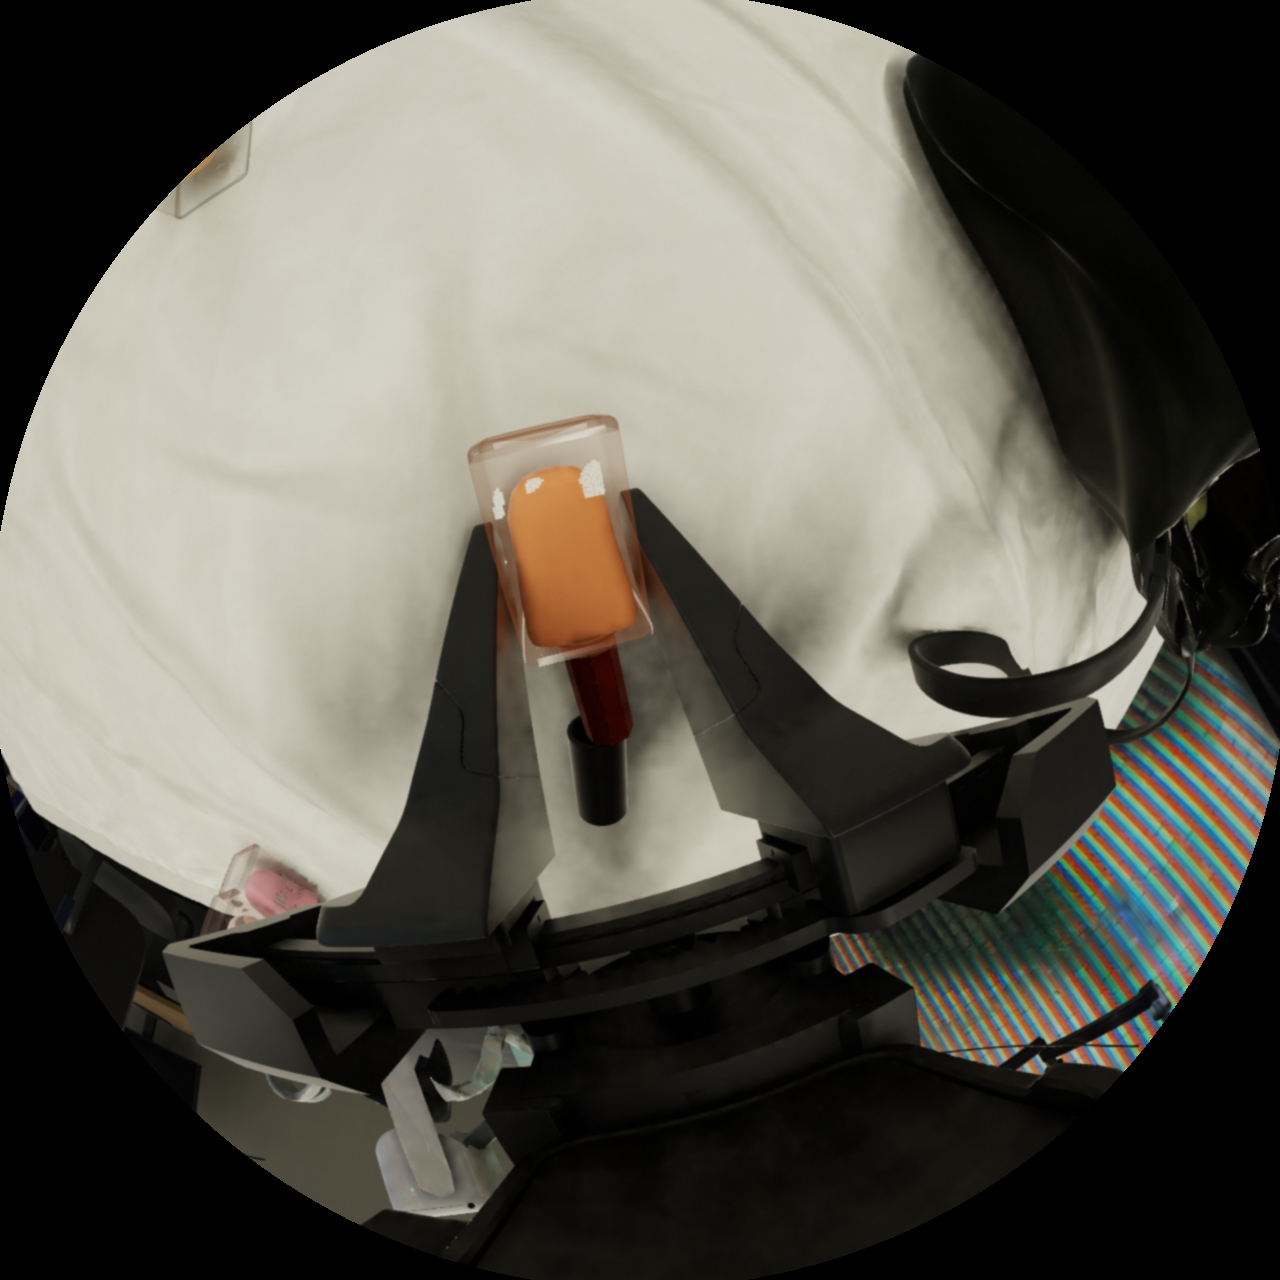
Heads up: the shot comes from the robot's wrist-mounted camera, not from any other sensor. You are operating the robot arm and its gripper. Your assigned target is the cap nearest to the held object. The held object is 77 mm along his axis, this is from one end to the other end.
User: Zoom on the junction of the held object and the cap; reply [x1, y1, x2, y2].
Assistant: [450, 550, 700, 800]
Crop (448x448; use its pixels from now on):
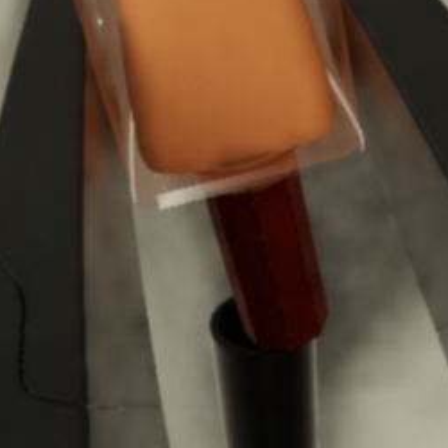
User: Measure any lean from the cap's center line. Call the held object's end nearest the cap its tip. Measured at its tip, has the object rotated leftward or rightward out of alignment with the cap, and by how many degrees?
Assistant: Rightward, 9°
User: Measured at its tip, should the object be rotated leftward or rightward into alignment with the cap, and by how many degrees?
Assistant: Leftward, 9°
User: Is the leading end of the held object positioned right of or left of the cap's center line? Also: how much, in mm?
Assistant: Right, 4 mm
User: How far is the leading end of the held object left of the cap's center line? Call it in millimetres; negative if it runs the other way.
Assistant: -4
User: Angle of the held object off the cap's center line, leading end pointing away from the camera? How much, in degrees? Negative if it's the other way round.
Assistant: 2
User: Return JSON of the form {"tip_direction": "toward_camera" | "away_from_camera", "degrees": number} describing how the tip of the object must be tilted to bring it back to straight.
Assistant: {"tip_direction": "toward_camera", "degrees": 2}
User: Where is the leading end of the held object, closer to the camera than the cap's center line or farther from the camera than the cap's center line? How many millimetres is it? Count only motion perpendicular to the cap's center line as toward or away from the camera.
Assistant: Closer, 7 mm
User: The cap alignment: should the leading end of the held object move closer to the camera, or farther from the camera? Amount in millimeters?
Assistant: Farther, 7 mm
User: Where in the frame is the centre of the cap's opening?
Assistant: [261, 319]
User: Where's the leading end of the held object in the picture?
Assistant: [286, 321]
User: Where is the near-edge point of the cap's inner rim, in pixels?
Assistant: [263, 349]
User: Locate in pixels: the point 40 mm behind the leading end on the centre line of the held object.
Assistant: [225, 78]
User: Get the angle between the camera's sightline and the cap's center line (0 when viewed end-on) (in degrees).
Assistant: 51°
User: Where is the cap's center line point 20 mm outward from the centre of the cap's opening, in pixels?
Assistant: [254, 213]
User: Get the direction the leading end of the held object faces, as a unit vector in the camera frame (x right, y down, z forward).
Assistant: [0.15, 0.84, 0.51]
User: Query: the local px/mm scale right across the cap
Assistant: 6.3
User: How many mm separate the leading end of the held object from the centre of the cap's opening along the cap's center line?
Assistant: 5 mm
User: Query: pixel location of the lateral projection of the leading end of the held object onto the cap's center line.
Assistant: [260, 295]
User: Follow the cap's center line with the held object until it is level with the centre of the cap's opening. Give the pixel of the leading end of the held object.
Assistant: [287, 346]
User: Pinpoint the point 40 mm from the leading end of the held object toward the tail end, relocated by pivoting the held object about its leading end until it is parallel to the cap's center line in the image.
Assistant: [275, 67]
